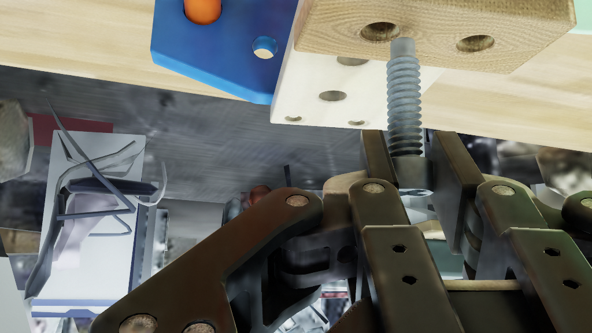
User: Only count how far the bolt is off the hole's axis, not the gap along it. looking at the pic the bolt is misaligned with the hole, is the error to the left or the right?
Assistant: to the right
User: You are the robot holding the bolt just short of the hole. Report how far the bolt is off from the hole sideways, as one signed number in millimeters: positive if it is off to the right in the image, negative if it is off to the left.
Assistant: +7.5 mm
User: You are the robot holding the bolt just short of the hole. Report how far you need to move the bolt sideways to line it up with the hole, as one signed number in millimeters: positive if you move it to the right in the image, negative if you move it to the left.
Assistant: -7.5 mm
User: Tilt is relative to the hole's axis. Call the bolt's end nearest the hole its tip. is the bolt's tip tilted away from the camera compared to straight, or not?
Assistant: no
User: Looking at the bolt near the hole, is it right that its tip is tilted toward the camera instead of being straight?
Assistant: Yes
